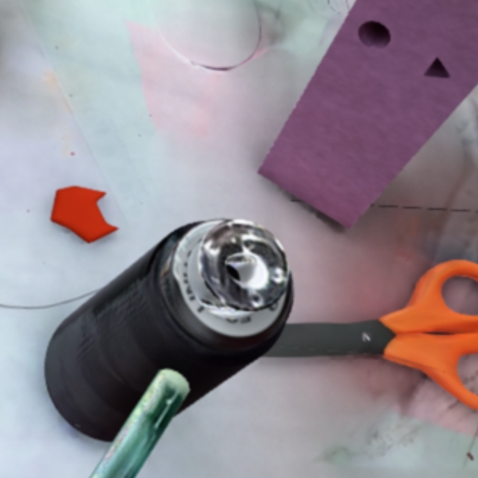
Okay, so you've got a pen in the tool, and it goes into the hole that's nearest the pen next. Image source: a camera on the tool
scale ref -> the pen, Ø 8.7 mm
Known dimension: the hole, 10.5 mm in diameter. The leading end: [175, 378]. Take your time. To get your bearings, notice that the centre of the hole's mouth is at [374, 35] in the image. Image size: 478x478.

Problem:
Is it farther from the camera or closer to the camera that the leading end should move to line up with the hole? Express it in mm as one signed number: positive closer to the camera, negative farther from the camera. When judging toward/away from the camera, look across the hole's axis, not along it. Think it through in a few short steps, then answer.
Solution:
Leading end at [175, 378], hole at [374, 35]
Gap along the axis ≈ 136.9 mm
Pushed straight in, it lands at [392, 40]
Its miss has a component of 4.2 px closer to the camera
Scale that way ≈ 2.55 px/mm
Offset = 4.2 / 2.55 = 1.6 mm
So: -1.6
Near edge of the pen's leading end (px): [180, 372]
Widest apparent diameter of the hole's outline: 34 px
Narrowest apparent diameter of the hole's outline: 27 px
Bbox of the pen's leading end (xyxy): [160, 366, 191, 389]
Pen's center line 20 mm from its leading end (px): [132, 445]
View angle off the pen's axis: 68 degrees
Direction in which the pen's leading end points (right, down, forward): [0.55, -0.71, 0.45]
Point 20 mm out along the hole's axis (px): [348, 73]
